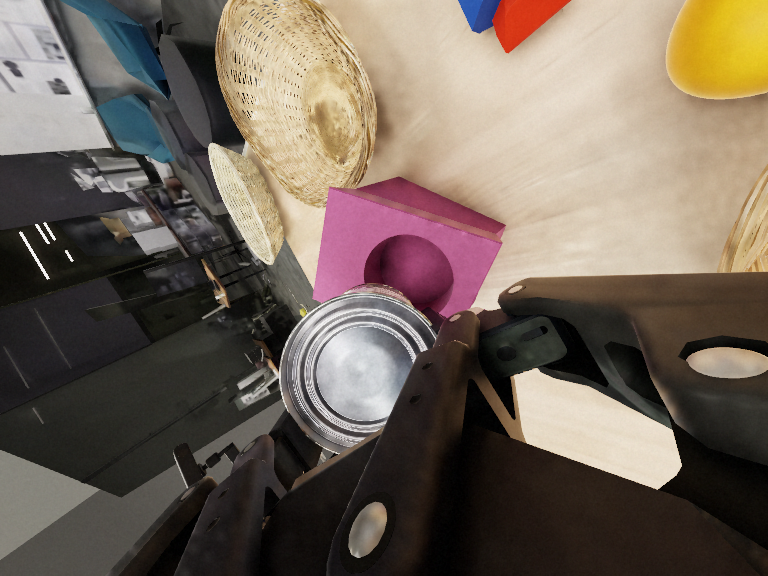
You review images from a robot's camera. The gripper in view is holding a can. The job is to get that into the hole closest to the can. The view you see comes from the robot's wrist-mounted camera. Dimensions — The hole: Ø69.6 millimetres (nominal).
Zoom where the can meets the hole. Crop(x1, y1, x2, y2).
crop(190, 220, 500, 530)
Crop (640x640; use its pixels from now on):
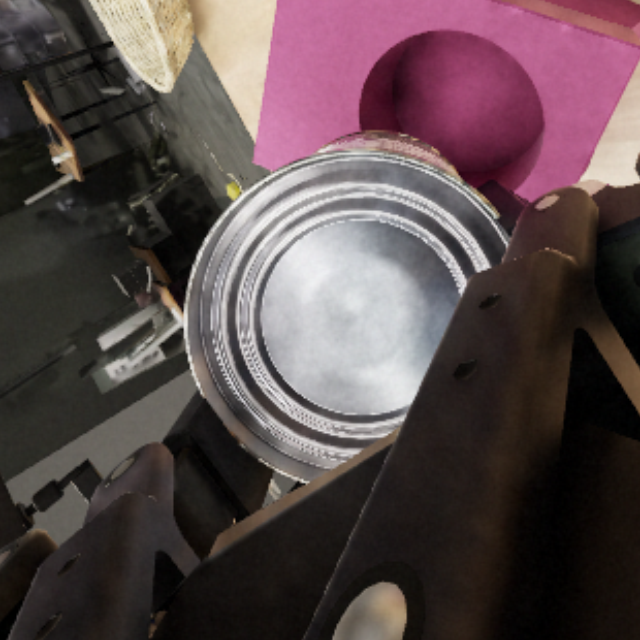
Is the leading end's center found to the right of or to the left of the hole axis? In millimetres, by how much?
left, 16.1 mm
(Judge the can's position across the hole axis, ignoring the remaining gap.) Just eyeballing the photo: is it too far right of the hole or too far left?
It's too far left.
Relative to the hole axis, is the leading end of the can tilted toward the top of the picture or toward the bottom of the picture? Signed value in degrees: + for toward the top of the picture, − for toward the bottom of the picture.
-17
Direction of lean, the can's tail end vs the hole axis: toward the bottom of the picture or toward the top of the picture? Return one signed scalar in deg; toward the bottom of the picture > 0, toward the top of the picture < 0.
-17
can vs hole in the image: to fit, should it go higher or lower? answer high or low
high
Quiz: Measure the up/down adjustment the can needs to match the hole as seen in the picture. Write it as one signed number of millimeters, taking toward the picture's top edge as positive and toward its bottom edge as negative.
+28.7 mm
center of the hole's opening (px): [445, 125]
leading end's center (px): [377, 225]
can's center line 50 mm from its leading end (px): [368, 277]
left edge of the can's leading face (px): [281, 216]
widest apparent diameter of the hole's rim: 190 px
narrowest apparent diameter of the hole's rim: 175 px
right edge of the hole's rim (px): [543, 136]
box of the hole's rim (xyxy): [358, 29, 543, 210]
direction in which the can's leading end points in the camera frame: [-0.01, -0.07, 1.00]
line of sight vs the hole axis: 23 degrees
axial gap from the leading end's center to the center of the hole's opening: 29.2 mm
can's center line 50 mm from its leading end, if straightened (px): [304, 323]
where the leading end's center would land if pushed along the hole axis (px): [404, 189]
